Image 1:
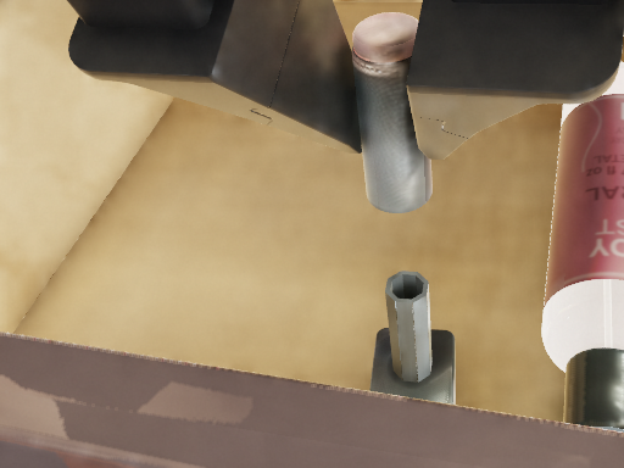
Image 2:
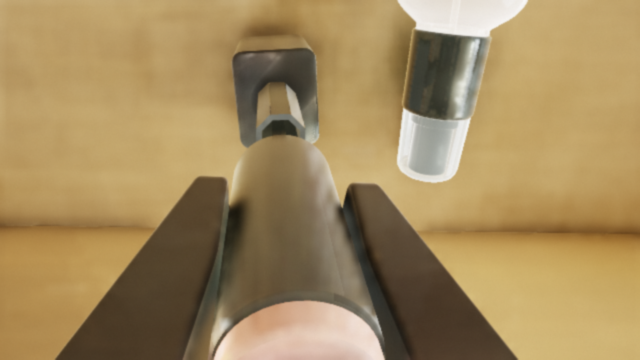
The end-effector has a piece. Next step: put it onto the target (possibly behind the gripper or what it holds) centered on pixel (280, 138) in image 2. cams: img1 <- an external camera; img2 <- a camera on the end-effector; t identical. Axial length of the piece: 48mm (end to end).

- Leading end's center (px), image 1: [399, 190]
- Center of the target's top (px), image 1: [406, 286]
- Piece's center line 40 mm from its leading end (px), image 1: [389, 56]
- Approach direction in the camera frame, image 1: [0.14, 0.71, 0.69]
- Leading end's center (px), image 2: [282, 181]
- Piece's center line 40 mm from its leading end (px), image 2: [296, 344]
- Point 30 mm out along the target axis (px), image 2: [285, 187]
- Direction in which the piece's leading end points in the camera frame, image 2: [-0.11, -0.39, 0.91]
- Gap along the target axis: 34 mm
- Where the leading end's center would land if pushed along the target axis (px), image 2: [277, 126]
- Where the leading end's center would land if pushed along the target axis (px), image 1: [405, 278]

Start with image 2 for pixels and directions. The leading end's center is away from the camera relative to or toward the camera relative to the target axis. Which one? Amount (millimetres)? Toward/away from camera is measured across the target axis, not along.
Toward, 3 mm

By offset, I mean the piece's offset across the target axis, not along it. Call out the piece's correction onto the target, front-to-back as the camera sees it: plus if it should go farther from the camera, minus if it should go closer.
+3 mm

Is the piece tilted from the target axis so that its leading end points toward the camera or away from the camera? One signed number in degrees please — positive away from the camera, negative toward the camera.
0
